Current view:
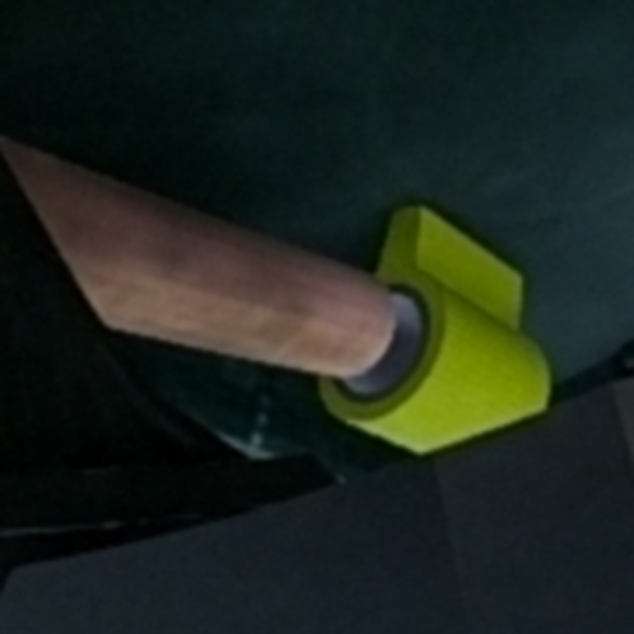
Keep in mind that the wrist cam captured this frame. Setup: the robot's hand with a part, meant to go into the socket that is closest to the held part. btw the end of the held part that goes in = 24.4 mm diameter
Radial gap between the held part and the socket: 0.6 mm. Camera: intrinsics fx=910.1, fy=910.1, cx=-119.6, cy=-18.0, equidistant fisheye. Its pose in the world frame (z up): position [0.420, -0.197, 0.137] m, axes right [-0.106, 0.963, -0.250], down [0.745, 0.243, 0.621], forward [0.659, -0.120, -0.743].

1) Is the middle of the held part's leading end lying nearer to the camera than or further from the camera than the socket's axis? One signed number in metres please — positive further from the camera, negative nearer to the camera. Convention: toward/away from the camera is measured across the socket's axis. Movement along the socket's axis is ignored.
-0.008
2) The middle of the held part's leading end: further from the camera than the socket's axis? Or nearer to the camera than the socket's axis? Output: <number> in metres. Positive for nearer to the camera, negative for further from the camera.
0.008
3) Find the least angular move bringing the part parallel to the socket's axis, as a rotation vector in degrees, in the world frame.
[11, -5, 1]
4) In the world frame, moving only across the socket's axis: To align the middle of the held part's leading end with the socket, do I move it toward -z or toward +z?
-z
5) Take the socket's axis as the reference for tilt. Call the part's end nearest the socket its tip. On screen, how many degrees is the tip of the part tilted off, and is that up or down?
7°, up
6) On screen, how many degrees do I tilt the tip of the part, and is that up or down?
7°, down
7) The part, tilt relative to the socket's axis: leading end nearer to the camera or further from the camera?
further
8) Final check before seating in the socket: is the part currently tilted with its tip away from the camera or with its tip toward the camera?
It is tilted with its tip 9° away from the camera.
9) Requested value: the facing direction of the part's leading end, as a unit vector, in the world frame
[0.39, 0.90, -0.21]
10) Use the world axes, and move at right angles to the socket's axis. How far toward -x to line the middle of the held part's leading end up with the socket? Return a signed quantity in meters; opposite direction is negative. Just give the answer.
-0.006
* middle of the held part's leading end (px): (355, 325)
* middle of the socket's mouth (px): (378, 342)
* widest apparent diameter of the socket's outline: 106 px
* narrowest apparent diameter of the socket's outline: 71 px
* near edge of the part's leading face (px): (392, 343)
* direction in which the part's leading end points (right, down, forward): [0.87, 0.38, 0.31]
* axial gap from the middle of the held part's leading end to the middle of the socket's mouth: 0.019 m
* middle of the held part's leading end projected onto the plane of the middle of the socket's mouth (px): (402, 350)
